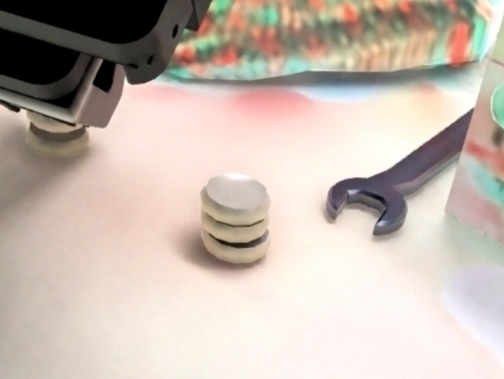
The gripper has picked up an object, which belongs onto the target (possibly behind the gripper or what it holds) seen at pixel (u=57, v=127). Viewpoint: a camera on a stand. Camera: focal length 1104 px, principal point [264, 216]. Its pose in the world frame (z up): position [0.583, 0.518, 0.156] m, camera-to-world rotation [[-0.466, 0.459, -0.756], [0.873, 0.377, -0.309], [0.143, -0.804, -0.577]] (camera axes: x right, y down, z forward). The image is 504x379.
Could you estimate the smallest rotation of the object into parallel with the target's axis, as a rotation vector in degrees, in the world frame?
[1, -4, 0]

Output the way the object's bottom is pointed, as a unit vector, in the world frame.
[-0.06, -0.01, -1.00]

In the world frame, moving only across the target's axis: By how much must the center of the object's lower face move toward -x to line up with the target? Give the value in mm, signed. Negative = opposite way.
-0.2

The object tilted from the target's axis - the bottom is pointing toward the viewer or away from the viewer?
Away

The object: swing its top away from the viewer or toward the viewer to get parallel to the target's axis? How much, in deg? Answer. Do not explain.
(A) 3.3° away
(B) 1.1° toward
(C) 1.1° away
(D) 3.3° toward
A

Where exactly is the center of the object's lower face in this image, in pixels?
[58, 115]

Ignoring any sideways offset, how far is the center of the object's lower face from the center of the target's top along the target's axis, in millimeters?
3.3 mm

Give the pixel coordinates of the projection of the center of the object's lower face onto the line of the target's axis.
[58, 116]

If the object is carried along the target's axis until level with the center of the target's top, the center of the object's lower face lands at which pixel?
[58, 126]
